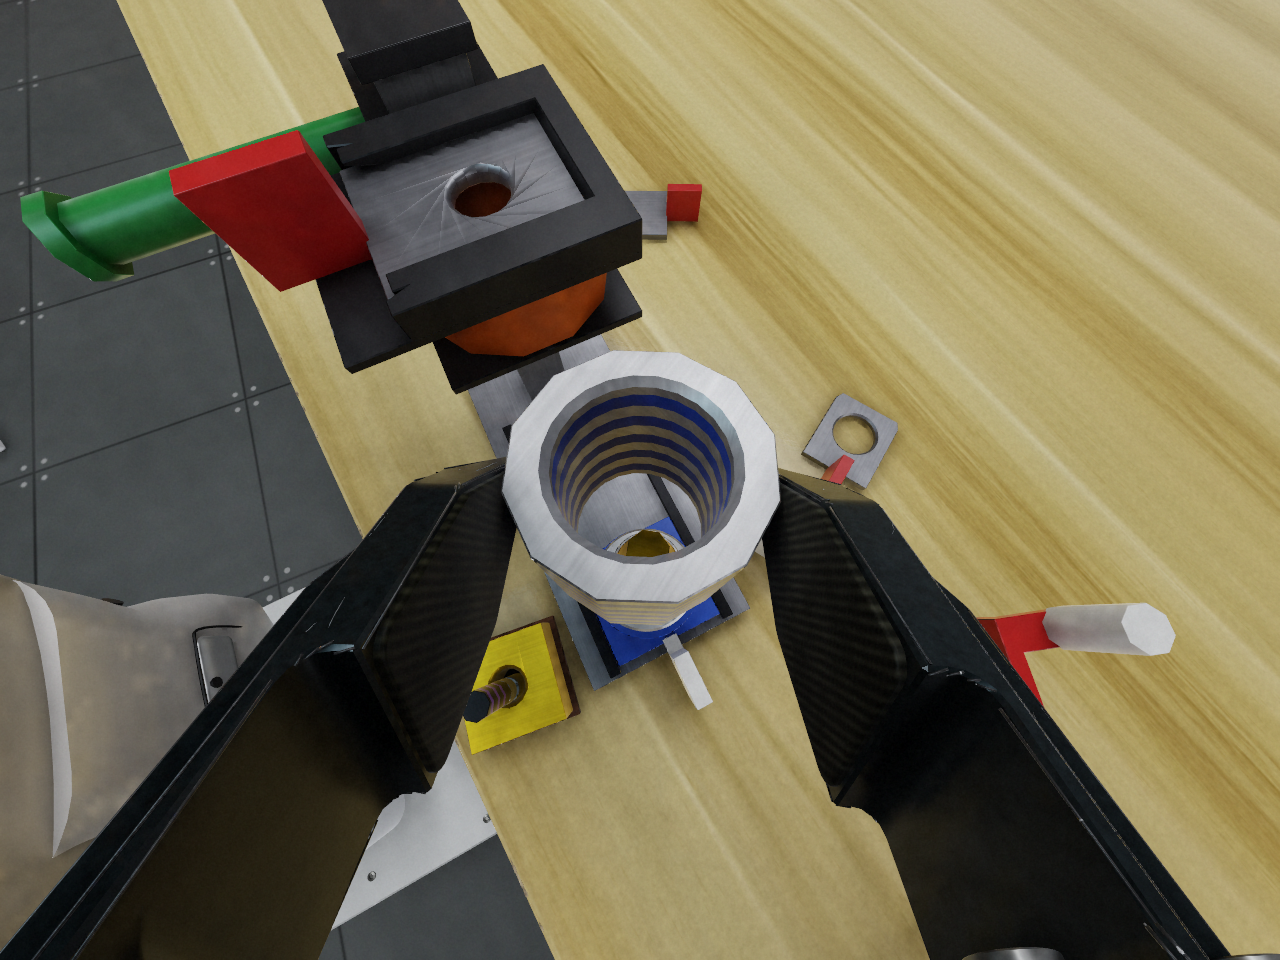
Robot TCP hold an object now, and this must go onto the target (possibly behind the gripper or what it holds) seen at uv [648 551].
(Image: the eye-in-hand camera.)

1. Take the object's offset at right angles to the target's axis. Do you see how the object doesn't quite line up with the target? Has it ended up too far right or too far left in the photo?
It's ended up too far left.
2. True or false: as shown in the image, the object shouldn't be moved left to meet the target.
True
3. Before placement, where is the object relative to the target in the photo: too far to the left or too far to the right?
It's too far to the left.
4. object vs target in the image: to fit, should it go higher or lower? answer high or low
low
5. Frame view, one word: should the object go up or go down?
down
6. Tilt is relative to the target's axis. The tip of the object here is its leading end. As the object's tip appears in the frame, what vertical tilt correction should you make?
Tip tilted up
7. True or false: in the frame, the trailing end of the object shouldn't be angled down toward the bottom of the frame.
False
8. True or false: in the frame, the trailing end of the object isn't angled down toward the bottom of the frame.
True
